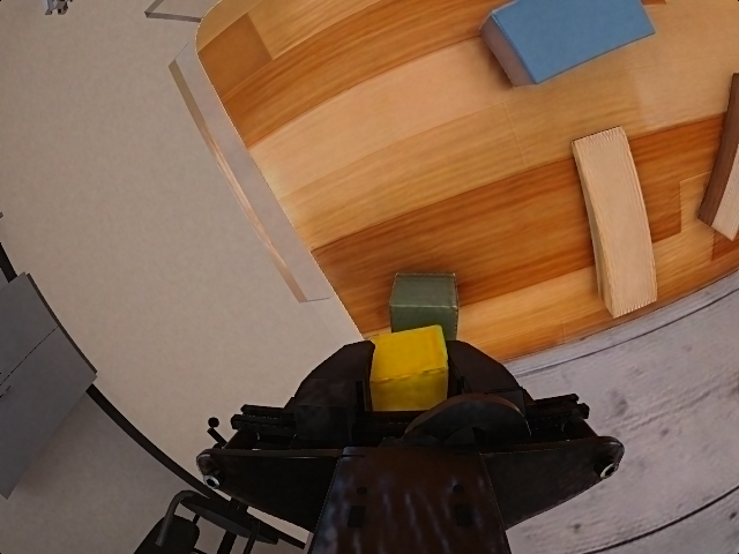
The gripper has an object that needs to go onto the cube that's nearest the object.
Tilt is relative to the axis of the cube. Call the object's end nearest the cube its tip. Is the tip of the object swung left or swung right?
It's swung left.
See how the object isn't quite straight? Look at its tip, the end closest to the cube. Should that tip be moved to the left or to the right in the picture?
Right
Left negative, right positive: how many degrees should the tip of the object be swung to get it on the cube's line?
5.4°
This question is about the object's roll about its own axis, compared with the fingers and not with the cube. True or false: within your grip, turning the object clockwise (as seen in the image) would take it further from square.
False
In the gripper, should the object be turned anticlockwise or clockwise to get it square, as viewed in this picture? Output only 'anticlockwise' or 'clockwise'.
clockwise
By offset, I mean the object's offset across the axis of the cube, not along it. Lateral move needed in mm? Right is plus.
4.7 mm
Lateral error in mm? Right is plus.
-4.7 mm
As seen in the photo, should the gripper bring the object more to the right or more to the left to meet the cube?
It should bring it more to the right.
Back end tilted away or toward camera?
toward
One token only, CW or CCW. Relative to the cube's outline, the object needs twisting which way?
CW
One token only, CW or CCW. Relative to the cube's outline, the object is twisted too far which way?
CCW
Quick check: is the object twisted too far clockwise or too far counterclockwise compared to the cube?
counterclockwise
